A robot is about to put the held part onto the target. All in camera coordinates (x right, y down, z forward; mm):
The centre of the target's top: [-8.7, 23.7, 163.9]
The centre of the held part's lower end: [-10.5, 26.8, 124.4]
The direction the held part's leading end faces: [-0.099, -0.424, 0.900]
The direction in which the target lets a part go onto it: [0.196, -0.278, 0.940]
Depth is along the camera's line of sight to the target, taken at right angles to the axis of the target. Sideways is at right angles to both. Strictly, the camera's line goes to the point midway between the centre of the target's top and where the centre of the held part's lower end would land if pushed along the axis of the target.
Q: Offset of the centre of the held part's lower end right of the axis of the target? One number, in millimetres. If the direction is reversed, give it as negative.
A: 1.2
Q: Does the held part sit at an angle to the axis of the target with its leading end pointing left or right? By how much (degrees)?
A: 19° left
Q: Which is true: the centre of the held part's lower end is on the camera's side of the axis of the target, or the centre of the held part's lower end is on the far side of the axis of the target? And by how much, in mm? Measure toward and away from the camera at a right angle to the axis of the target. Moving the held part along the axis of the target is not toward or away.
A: 10.0 mm to the camera's side
